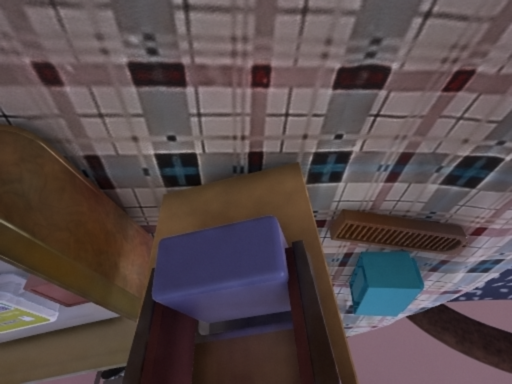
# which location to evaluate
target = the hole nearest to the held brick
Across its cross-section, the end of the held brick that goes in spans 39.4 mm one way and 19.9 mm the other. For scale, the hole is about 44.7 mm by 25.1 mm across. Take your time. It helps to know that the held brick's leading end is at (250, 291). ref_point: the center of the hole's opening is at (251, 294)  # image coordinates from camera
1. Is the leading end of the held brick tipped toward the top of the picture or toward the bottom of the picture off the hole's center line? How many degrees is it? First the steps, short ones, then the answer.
Leading end at (250, 291)
30 mm back along its center line: (225, 266)
If it were straight, that would be at (225, 256)
The difference has a component of 9.6 px toward the bottom of the picture
At about 2.88 px/mm, that's 9.6 / 2.88 = 3.3 mm
Its back end leans asin(3.3 / 30) = 6° that way, so its leading end points toward the top of the picture
So: Up, 6 degrees

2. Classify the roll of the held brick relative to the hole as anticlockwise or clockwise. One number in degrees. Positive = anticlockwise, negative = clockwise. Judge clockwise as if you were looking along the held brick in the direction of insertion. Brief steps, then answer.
Across its leading end, its midline runs from (205, 299) to (298, 283)
Matched to the hole, that would run from (205, 299) to (298, 282)
So it's rolled about 1° clockwise
So: -1

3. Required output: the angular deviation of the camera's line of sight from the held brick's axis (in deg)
21 degrees

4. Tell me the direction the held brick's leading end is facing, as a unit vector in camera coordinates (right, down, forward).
[0.25, 0.55, 0.80]

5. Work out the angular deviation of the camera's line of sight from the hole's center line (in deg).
26 degrees

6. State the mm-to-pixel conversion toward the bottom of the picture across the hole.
2.4

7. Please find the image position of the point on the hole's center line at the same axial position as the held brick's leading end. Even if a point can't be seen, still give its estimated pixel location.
(249, 292)

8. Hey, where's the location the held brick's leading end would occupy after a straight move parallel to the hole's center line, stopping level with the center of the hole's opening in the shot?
(252, 293)
